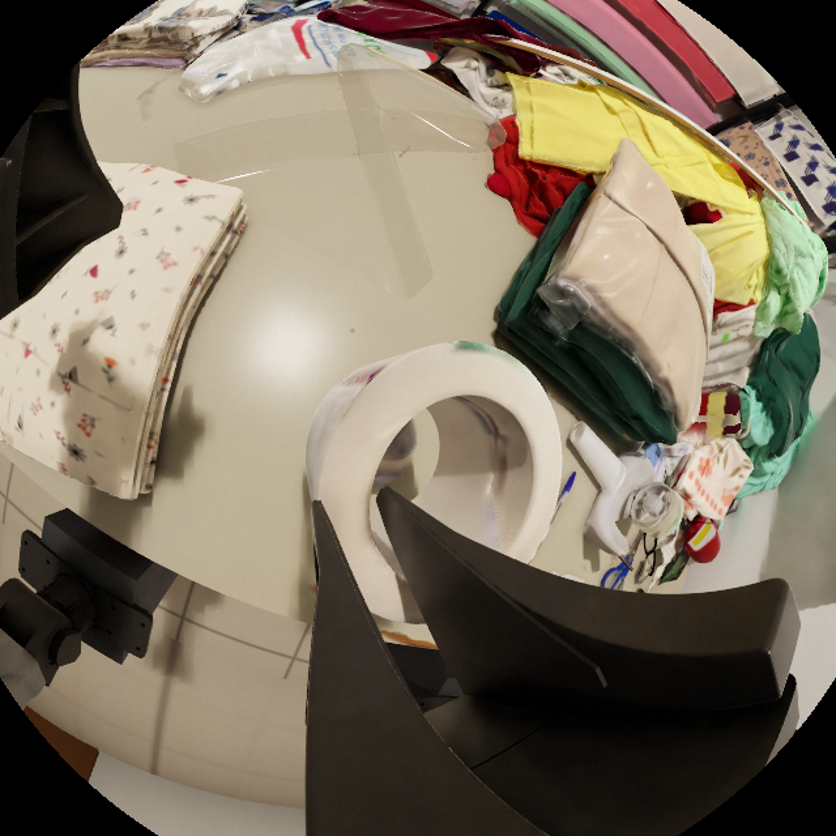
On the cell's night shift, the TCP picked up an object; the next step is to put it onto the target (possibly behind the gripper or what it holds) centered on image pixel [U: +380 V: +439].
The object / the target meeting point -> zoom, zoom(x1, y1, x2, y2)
zoom(250, 330, 520, 600)
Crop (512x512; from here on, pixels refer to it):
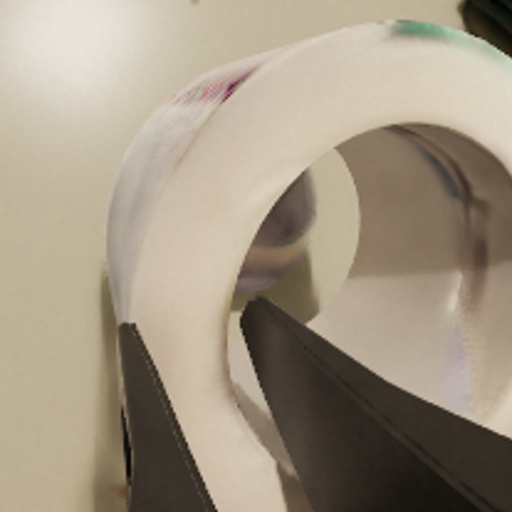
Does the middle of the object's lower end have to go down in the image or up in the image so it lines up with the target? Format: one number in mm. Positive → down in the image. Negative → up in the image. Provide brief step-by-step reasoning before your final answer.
Leading end at [264, 232], target at [247, 206]
Gap along the axis ≈ 46.7 mm
Pushed straight on, it lands at [232, 225]
Its miss has a component of 21.2 px down in the image
Scale that way ≈ 2.38 px/mm
Offset = 21.2 / 2.38 = 8.9 mm
Final answer: -8.9
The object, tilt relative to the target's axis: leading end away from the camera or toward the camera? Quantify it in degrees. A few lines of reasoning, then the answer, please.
Leading end at [264, 232]
50 mm back along its center line: [319, 265]
If it were straight, that would be at [317, 244]
The difference has a component of 5.3 px away from the camera
At about 3.31 px/mm, that's 5.3 / 3.31 = 1.6 mm
Its rear end leans asin(1.6 / 50) = 2° that way, so its leading end points toward the camera
Final answer: Toward, 2 deg
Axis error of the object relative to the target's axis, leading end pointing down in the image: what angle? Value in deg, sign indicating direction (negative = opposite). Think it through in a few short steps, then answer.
Leading end at [264, 232]
50 mm back along its center line: [319, 265]
If it were straight, that would be at [317, 244]
The difference has a component of 21.6 px down in the image
At about 3.58 px/mm, that's 21.6 / 3.58 = 6.0 mm
Its rear end leans asin(6.0 / 50) = 7° that way, so its leading end points up in the image
Final answer: -7
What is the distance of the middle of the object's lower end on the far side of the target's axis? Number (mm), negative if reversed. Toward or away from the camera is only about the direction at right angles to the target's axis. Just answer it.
-5.4
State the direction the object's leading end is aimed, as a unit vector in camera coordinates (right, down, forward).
[-0.38, -0.09, 0.92]
